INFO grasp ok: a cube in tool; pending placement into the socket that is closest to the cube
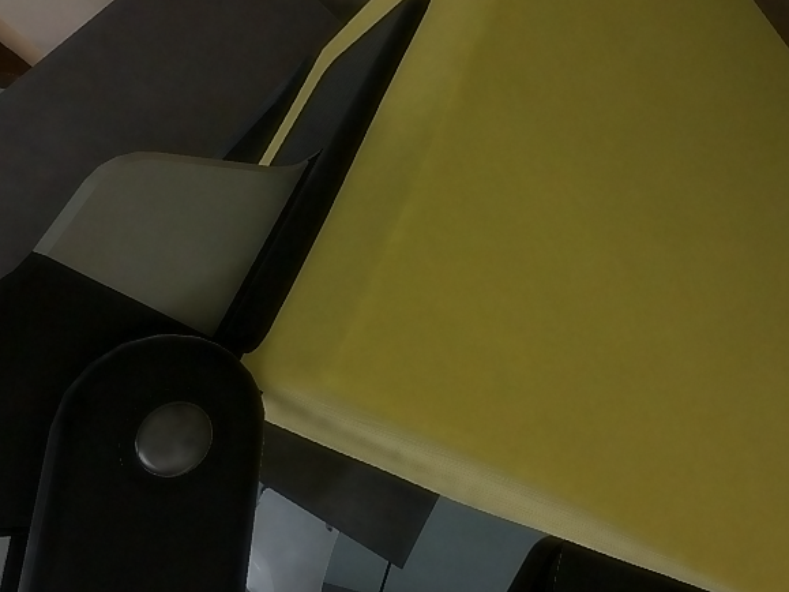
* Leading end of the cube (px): (387, 276)
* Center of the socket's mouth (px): (336, 250)
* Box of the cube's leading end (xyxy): [137, 49, 539, 500]
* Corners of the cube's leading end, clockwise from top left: (321, 49), (539, 221), (452, 500), (137, 366)
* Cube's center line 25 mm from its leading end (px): (475, 256)
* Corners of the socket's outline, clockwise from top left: (308, 52), (500, 230), (367, 461), (99, 280)
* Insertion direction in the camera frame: [-0.49, 0.15, 0.86]
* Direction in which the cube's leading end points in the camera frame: [-0.56, 0.15, 0.81]
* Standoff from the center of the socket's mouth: 20.1 mm
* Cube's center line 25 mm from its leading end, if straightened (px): (462, 258)
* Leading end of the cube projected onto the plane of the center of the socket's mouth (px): (346, 285)

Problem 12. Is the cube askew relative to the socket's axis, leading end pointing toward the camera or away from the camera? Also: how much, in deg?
5° toward

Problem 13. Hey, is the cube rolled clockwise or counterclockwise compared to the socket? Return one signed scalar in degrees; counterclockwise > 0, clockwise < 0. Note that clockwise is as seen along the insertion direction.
9
